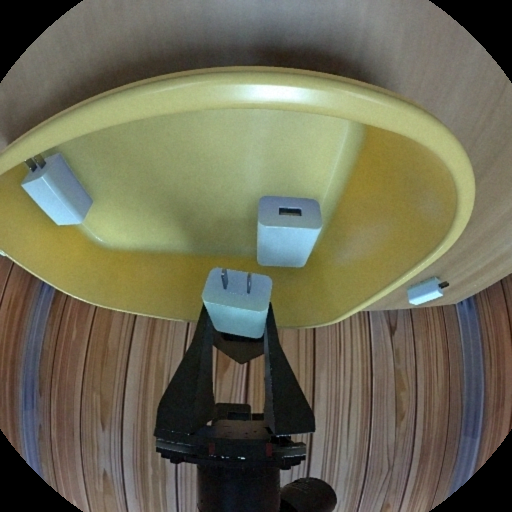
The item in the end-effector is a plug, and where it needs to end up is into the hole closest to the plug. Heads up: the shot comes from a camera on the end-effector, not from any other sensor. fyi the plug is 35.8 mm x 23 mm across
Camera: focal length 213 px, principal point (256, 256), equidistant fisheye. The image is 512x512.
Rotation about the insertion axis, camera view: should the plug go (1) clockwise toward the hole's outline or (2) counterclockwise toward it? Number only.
2
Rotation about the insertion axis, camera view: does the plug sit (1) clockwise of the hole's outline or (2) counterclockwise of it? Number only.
1
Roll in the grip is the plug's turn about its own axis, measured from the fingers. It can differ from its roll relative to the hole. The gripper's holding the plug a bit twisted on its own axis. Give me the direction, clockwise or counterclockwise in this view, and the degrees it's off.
Clockwise, 10°
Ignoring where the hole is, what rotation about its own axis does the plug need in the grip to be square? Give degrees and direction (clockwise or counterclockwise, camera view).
10° counterclockwise
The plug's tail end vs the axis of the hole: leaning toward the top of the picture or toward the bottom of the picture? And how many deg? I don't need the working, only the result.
up, 10°
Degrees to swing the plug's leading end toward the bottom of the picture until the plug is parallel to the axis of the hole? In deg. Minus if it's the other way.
-10
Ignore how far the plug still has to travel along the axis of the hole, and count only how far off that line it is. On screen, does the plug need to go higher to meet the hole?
Yes
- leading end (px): (240, 320)
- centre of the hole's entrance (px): (243, 326)
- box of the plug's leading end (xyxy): [212, 302, 267, 339]
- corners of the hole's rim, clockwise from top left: (223, 310), (266, 312), (265, 343), (220, 340)
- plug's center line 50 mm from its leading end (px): (237, 286)
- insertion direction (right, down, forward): [0.00, 0.47, 0.88]
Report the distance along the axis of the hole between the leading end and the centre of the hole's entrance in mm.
Can't tell exactly when looking along the axis: roughly 34 to 56 mm. A look from the side would settle it.
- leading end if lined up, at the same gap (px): (240, 317)
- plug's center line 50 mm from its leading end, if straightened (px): (234, 302)
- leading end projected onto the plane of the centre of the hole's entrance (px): (243, 329)
